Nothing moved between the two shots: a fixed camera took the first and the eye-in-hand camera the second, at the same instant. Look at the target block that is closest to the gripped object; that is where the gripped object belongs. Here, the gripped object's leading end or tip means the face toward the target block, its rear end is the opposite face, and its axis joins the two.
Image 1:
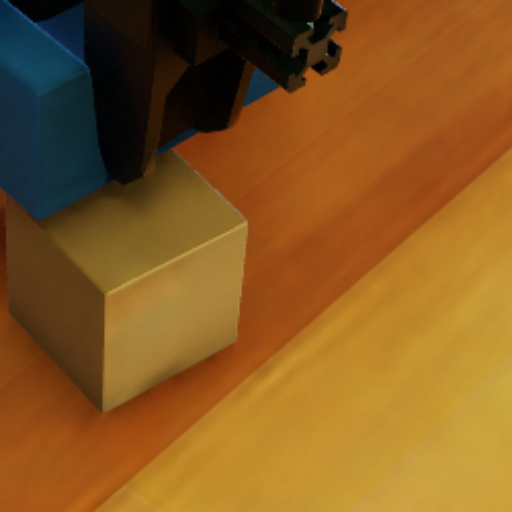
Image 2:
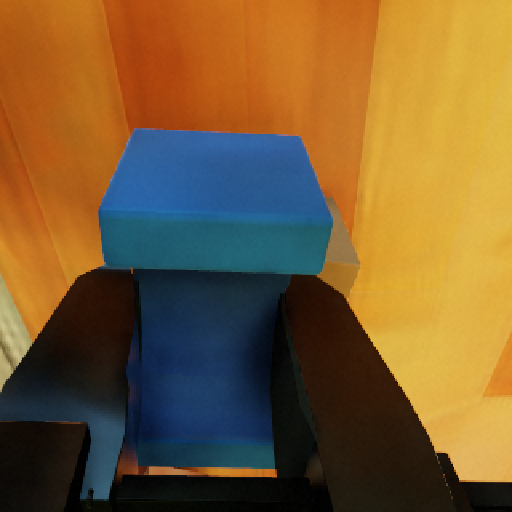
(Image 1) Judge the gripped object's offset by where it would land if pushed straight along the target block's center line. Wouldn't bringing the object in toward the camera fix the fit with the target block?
Yes
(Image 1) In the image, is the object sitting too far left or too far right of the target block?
Left
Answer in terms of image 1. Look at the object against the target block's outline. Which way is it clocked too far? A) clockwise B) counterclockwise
B
